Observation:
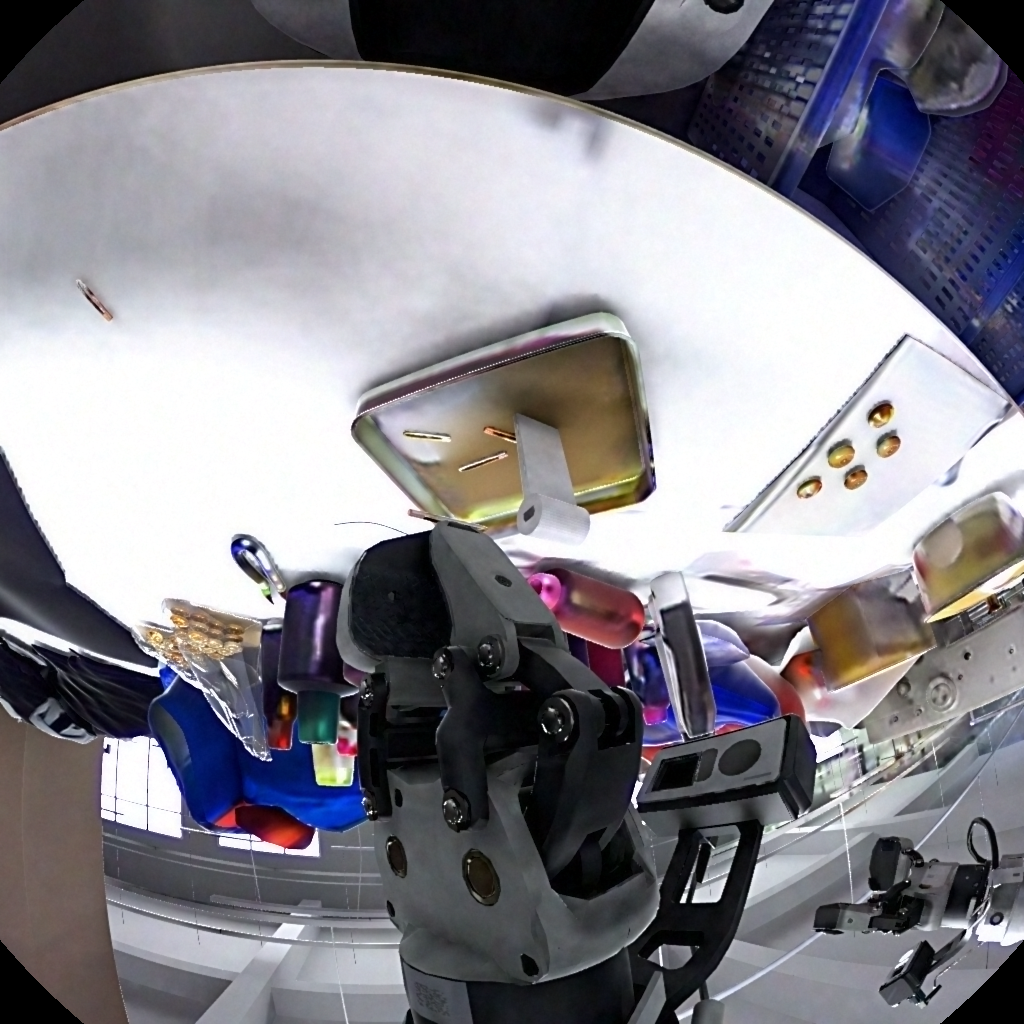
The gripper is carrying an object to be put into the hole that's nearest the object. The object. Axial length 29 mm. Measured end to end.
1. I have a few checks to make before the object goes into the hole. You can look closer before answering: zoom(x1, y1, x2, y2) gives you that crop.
zoom(380, 440, 590, 650)
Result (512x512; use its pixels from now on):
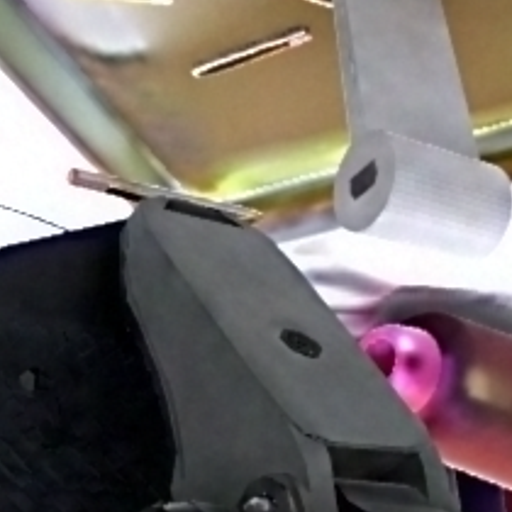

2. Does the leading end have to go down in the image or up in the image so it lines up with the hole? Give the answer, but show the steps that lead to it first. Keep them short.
Leading end at (259, 220), hole at (363, 180)
Gap along the axis ≈ 18.5 mm
Pushed straight in, it lands at (370, 247)
Its miss has a component of 63.2 px down in the image
Scale that way ≈ 6.85 px/mm
Offset = 63.2 / 6.85 = 9.2 mm
So: up

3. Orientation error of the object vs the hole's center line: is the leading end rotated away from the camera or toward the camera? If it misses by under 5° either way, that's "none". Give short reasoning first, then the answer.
Leading end at (259, 220)
20 mm back along its center line: (132, 190)
If it were straight, that would be at (125, 187)
The difference has a component of 6.6 px toward the camera
At about 2.88 px/mm, that's 6.6 / 2.88 = 2.3 mm
Its tail end leans asin(2.3 / 20) = 7° that way, so its leading end points away from the camera
So: away

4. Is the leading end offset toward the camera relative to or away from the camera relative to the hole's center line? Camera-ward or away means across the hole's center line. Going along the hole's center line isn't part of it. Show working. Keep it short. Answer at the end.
Leading end at (259, 220), hole at (363, 180)
Gap along the axis ≈ 18.5 mm
Pushed straight in, it lands at (370, 247)
Its miss has a component of 23.5 px toward the camera
Scale that way ≈ 3.77 px/mm
Offset = 23.5 / 3.77 = 6.2 mm
So: toward
